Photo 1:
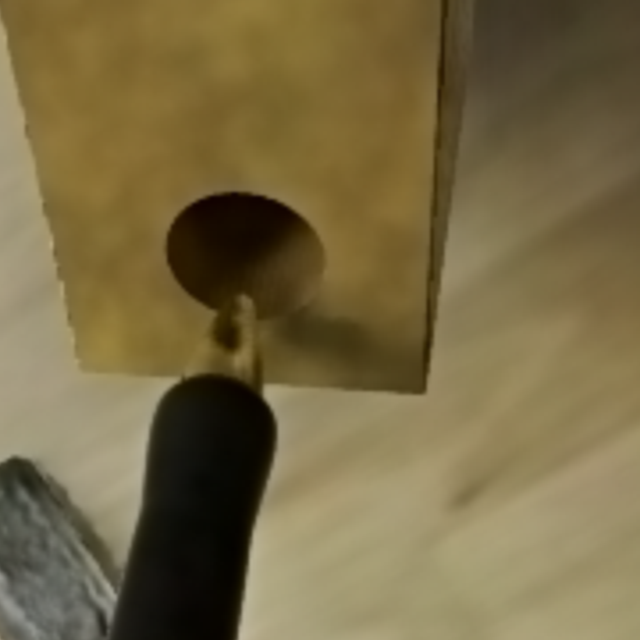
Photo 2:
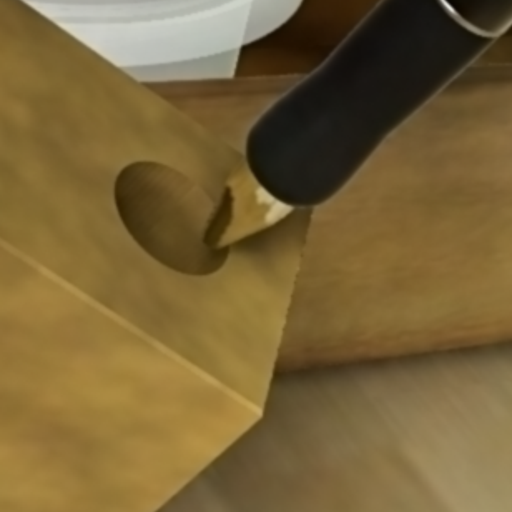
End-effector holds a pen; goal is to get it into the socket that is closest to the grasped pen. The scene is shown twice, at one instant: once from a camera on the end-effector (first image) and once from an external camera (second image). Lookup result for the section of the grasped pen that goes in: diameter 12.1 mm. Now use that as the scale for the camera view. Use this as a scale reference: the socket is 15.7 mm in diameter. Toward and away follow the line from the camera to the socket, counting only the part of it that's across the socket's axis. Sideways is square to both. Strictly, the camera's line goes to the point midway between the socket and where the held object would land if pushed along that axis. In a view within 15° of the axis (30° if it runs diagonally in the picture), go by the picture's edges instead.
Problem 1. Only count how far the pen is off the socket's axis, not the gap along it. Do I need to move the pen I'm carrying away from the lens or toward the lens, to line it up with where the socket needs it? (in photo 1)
I need to move it toward the lens.
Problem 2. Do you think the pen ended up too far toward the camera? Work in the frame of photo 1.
No
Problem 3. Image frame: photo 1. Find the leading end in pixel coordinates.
(240, 303)
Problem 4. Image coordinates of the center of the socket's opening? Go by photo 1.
(245, 258)
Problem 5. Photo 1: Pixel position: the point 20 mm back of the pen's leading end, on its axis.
(208, 460)
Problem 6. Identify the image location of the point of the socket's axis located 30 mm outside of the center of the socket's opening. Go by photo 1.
(194, 504)
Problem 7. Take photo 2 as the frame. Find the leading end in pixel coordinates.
(210, 240)
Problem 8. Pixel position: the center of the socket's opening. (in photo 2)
(172, 217)
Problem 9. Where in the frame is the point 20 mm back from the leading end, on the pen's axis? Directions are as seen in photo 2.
(314, 138)
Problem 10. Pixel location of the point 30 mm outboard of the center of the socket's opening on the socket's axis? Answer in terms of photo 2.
(330, 61)
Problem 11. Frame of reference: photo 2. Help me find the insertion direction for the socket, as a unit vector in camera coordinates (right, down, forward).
[-0.63, 0.54, 0.55]
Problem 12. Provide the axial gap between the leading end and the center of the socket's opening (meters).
0.0009
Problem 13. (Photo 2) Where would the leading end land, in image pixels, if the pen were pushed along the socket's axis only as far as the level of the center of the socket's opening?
(205, 244)
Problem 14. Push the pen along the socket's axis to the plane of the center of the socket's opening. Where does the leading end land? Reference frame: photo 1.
(241, 296)
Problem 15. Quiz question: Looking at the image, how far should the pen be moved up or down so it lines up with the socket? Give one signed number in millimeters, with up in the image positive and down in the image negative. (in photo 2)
+4.8 mm
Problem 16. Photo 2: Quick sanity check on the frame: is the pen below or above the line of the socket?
Below
